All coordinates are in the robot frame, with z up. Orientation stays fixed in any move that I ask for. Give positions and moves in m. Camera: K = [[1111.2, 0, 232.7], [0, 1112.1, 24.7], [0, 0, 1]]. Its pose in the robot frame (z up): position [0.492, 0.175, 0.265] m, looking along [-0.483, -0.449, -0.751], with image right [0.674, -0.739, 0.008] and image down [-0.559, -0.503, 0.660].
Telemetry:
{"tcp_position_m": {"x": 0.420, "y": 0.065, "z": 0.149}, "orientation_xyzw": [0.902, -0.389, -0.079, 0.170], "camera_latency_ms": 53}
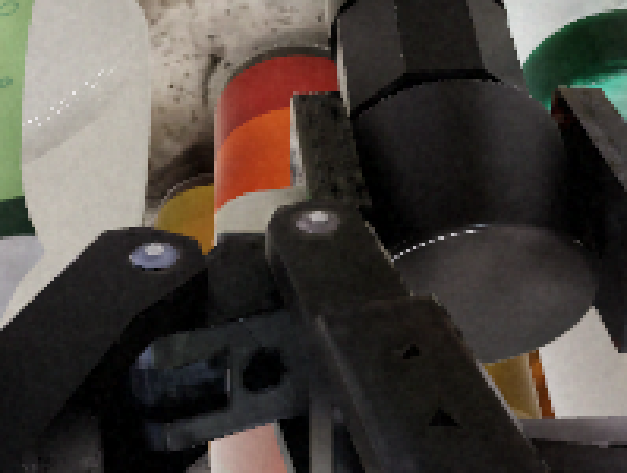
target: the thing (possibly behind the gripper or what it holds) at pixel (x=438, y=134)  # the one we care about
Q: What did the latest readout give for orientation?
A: [0.902, -0.389, -0.079, 0.170]

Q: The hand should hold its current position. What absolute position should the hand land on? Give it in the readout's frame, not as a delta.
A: {"x": 0.420, "y": 0.065, "z": 0.149}

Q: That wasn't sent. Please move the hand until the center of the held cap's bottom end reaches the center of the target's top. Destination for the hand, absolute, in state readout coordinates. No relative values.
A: {"x": 0.421, "y": 0.067, "z": 0.145}
